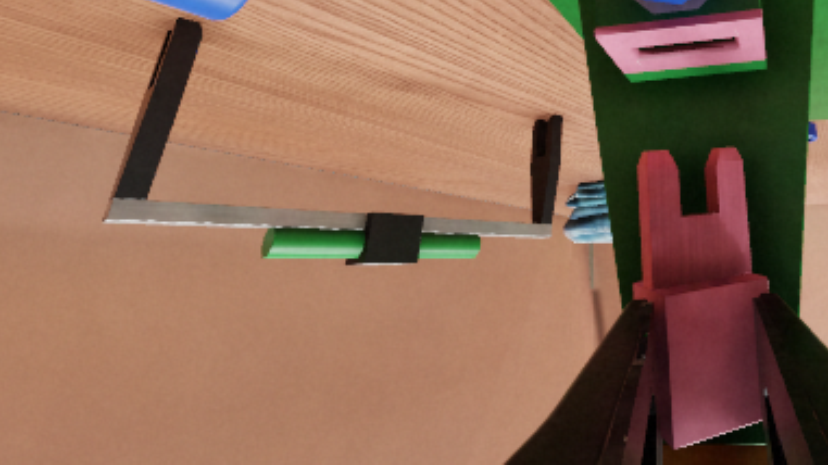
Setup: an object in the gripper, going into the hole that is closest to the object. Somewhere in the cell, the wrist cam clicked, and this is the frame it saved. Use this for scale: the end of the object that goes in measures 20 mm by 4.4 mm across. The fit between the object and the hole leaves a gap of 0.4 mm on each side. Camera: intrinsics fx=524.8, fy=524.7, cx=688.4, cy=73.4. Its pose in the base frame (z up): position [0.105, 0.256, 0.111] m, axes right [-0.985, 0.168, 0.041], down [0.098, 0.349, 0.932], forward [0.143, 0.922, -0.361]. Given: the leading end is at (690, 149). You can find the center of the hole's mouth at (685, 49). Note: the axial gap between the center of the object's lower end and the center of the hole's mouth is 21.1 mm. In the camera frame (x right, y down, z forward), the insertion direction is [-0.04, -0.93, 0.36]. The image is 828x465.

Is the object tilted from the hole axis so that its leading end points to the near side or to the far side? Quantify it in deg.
10° to the near side
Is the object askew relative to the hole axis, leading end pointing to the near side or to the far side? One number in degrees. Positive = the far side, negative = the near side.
-10
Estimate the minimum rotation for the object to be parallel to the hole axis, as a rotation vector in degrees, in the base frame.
[10, 0, 0]
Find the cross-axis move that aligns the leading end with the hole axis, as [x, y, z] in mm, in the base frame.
[0.4, 1.7, 0.0]
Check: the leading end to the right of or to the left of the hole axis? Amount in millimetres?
0.2 mm right
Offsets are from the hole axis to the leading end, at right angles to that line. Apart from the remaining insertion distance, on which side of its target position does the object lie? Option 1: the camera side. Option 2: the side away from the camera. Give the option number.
1
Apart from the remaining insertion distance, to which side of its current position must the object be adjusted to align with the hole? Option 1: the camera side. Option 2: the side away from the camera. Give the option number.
2
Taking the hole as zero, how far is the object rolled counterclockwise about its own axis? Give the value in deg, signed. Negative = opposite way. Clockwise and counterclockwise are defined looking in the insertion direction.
-36
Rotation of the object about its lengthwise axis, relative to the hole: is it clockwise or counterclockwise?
clockwise
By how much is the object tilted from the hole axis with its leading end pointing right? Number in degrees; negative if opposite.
-1
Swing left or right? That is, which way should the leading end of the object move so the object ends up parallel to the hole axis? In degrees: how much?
1° right
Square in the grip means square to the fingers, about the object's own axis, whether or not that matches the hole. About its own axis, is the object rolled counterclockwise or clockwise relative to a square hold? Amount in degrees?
28° clockwise
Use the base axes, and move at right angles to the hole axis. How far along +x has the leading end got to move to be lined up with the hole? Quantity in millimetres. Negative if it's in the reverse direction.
+0.4
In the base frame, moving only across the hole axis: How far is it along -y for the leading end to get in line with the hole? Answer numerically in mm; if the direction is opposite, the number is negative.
-1.7
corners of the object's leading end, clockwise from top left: (638, 152), (646, 150), (739, 146), (729, 148)
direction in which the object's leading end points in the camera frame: [-0.07, -0.98, 0.19]
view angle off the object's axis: 87°
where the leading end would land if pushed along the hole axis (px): (686, 45)
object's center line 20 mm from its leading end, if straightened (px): (695, 263)
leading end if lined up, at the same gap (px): (689, 151)
